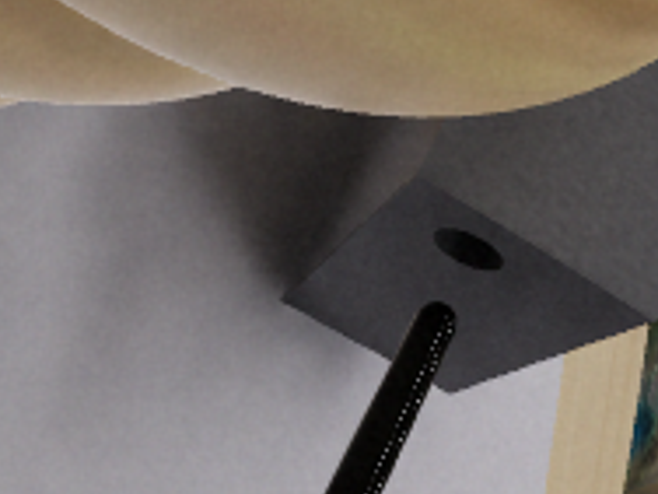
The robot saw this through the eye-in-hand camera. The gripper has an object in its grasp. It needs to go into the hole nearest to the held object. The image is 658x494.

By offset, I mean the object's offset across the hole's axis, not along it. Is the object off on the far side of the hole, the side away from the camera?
Yes

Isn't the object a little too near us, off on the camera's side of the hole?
No

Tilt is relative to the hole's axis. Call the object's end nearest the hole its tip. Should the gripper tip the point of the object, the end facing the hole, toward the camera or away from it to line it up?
Toward the camera

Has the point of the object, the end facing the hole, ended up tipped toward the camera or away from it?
Away from it

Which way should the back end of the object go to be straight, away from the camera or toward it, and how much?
Away from the camera, 7.5 degrees.
